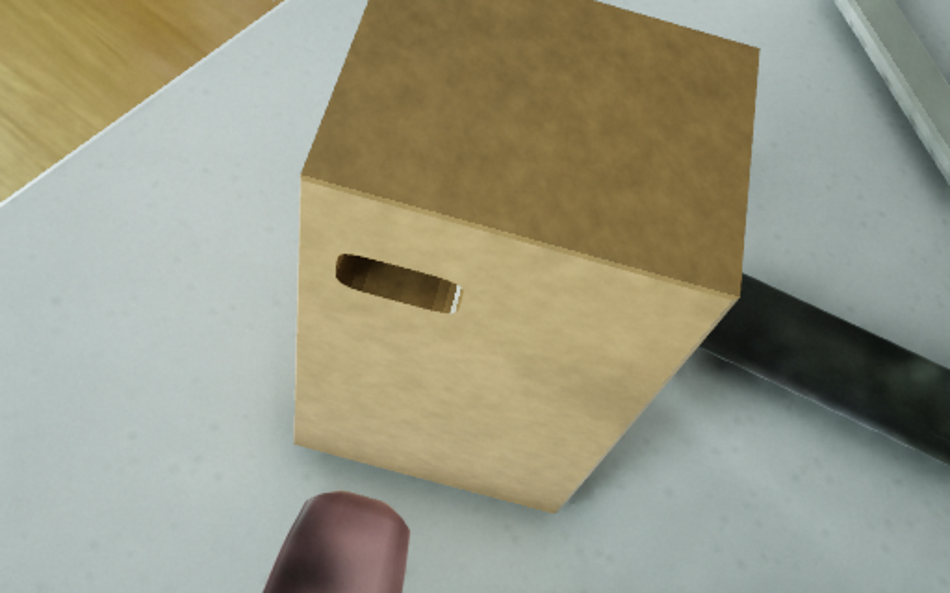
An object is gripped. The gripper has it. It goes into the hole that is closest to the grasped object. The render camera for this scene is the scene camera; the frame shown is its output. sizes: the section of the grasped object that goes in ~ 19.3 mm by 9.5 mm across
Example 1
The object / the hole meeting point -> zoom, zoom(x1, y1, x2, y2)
zoom(250, 93, 750, 593)
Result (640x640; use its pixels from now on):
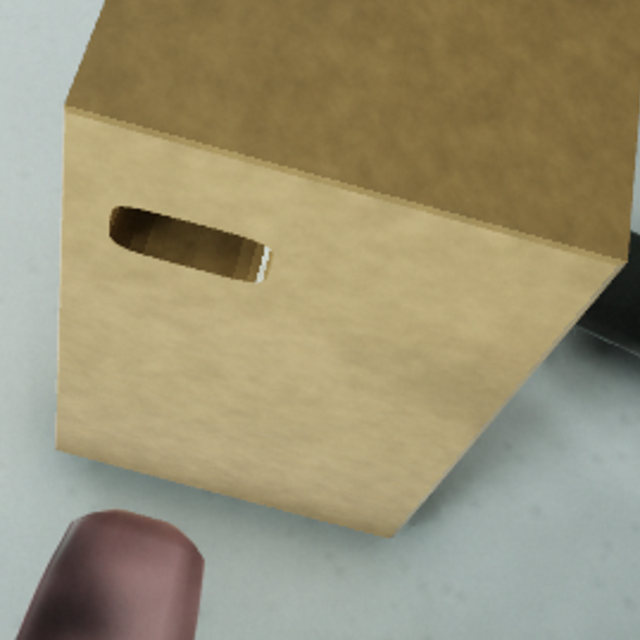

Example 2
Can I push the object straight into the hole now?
No. Shift the object 3.7 mm left and 5.0 mm to the near side. Then guide it straight in.

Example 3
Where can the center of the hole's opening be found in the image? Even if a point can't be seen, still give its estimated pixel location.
[190, 245]

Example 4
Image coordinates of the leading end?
[141, 522]

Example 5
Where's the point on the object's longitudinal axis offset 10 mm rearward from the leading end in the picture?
[117, 607]

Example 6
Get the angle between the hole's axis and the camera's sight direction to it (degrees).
60°

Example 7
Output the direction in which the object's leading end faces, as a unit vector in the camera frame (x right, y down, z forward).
[0.21, -0.83, 0.52]

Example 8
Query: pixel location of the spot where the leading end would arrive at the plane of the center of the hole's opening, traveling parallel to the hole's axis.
[213, 272]
